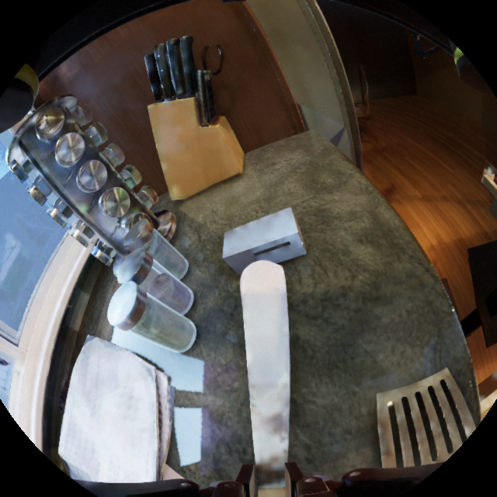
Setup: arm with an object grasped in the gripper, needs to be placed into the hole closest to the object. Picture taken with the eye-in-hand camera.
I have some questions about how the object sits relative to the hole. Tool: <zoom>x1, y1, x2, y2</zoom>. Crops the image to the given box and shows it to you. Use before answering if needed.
<zoom>140, 160, 380, 400</zoom>
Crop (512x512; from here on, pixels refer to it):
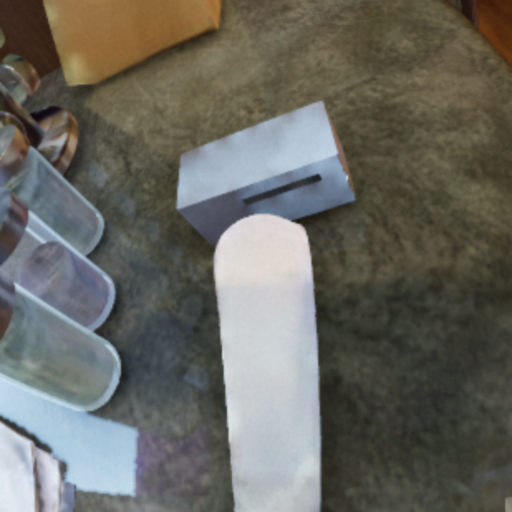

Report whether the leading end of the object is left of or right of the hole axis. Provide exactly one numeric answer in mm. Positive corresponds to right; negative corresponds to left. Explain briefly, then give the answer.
Leading end at (260, 215), hole at (280, 190)
Gap along the axis ≈ 18.6 mm
Pushed straight in, it lands at (257, 183)
Its miss has a component of 22.7 px left
Scale that way ≈ 2.16 px/mm
Offset = 22.7 / 2.16 = 10.5 mm
=> -10.5

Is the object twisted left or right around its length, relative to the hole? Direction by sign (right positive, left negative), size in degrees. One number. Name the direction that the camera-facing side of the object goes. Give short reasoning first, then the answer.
Across its leading end, its midline runs from (244, 217) to (275, 214)
Matched to the hole, that would run from (246, 220) to (273, 211)
So it's rolled about 21° right
=> +21

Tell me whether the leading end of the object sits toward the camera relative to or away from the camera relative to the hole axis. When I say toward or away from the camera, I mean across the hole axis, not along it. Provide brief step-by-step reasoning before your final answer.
Leading end at (260, 215), hole at (280, 190)
Gap along the axis ≈ 18.6 mm
Pushed straight in, it lands at (257, 183)
Its miss has a component of 8.7 px toward the camera
Scale that way ≈ 1.43 px/mm
Offset = 8.7 / 1.43 = 6.1 mm
=> toward

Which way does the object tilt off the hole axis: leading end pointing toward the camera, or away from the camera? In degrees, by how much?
away, 1°

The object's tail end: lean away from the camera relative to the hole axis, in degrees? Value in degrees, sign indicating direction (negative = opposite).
-1
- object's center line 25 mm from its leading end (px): (263, 265)
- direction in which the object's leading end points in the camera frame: [-0.02, -0.73, 0.68]
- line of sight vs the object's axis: 51°
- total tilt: 1°
